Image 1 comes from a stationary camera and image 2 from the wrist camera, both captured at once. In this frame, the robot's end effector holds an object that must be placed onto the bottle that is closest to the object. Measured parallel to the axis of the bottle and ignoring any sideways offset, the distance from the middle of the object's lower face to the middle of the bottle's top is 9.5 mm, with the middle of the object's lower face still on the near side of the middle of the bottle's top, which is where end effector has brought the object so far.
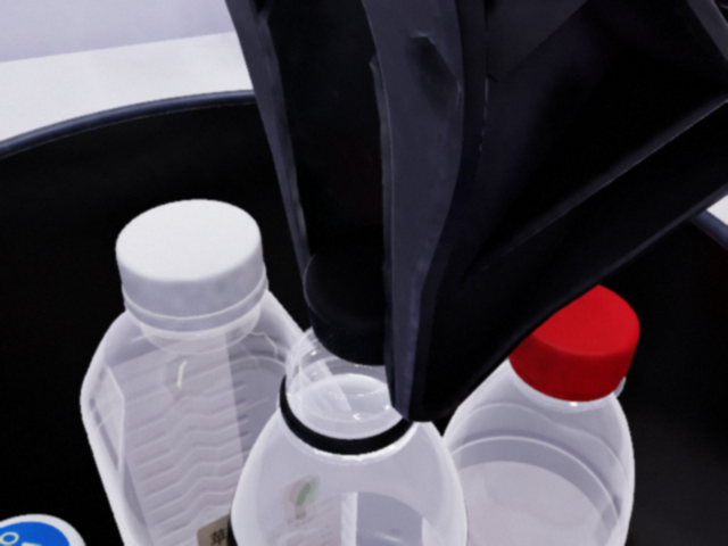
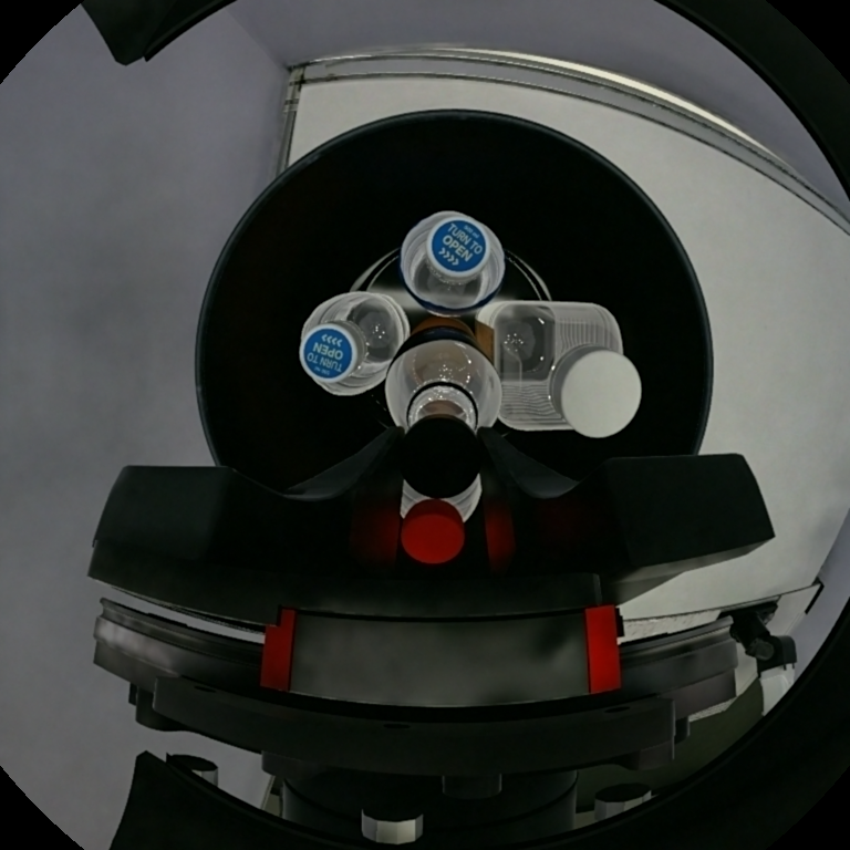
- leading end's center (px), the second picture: (440, 452)
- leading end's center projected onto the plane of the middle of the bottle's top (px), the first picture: (381, 343)
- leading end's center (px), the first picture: (383, 309)
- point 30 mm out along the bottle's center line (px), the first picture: (352, 237)
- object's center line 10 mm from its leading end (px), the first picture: (378, 274)
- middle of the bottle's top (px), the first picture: (350, 354)
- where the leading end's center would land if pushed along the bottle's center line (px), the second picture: (441, 443)
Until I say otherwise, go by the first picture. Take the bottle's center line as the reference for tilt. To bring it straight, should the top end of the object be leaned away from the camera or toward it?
Lean it 5 degrees away from the camera.
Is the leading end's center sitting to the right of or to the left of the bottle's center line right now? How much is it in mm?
right, 6.5 mm
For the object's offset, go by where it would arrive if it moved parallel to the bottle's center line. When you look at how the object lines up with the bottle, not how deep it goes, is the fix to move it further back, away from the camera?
No
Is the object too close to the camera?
No.
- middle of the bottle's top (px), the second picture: (441, 426)
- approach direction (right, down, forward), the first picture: [-0.02, 0.79, 0.61]
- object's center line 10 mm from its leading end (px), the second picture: (439, 459)
